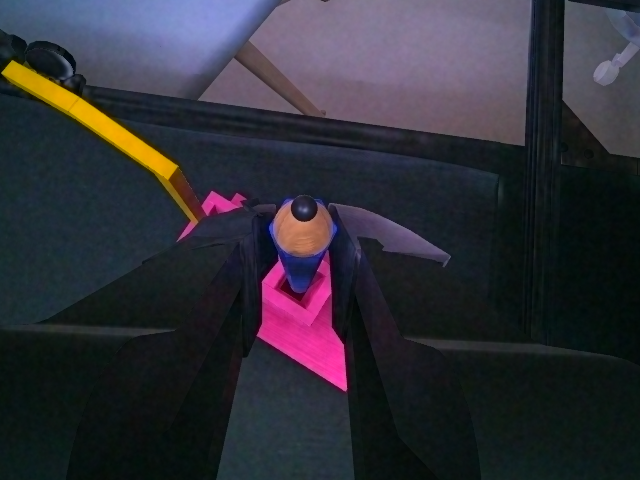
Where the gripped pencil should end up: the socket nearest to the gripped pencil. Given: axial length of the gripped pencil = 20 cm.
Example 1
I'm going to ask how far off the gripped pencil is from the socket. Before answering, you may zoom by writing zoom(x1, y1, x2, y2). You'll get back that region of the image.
zoom(230, 220, 340, 330)
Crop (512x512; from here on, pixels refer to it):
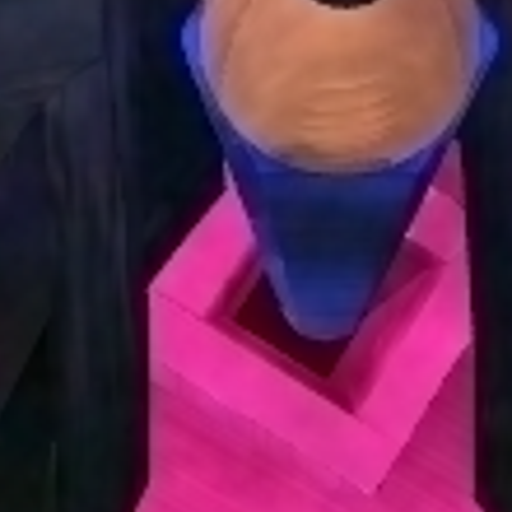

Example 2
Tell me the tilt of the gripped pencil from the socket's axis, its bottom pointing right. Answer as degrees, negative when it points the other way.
3

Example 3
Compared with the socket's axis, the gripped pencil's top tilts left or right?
left

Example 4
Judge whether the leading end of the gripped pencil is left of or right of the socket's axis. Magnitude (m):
left, 0.0002 m

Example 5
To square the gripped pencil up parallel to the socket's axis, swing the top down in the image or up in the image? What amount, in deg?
up, 1°

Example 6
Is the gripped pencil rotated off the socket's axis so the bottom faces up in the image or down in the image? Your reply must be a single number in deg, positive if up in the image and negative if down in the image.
1
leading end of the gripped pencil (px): [325, 294]
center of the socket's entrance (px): [326, 291]
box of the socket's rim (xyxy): [206, 173, 444, 411]
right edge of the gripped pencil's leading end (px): [371, 294]
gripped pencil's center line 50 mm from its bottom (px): [327, 267]
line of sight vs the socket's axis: 6°

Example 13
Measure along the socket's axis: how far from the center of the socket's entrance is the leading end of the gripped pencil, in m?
Unclear from nearly end-on: roughly 0.0000 to 0.0210 m. A side view would help.
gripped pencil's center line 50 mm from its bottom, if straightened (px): [360, 255]
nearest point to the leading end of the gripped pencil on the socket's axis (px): [327, 289]
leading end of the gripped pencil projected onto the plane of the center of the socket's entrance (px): [324, 296]
